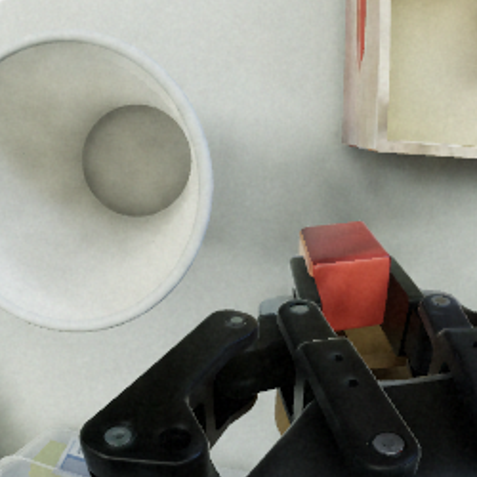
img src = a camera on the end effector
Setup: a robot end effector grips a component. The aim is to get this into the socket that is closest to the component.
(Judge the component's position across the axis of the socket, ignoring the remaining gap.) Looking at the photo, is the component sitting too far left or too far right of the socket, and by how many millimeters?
Too far left, 20.5 mm
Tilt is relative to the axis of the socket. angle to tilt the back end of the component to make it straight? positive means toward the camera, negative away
-8°
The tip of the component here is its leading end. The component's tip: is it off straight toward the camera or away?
Away, by 8°.
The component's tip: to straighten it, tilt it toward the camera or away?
Toward, by 8°.
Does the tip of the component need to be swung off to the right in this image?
No.
